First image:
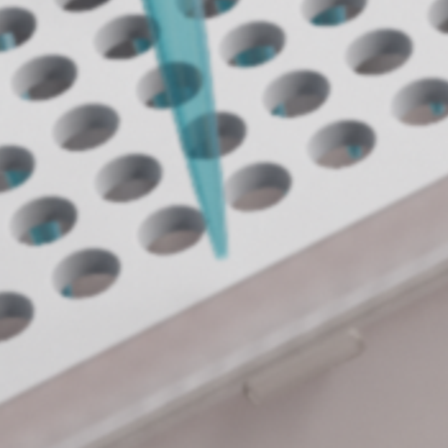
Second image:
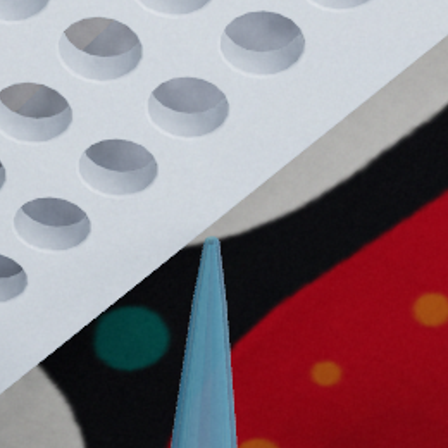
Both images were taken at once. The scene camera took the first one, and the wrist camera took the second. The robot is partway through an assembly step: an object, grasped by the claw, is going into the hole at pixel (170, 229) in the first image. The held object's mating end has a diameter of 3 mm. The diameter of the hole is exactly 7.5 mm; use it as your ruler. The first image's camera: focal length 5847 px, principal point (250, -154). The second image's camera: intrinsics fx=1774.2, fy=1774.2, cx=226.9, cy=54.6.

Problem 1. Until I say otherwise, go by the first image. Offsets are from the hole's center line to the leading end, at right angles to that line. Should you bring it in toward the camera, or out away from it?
Out away from it
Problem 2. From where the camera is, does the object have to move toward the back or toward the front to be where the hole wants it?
back
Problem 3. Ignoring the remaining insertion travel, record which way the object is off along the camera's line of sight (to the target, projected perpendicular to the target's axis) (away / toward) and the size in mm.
Toward, 10 mm
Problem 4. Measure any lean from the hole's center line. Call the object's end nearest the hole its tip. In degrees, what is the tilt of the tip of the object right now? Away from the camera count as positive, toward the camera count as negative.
-5°
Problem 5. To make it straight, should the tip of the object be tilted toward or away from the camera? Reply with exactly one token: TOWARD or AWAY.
AWAY
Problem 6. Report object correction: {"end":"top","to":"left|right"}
{"end":"top","to":"left"}
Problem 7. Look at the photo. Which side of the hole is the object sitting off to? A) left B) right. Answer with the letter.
B
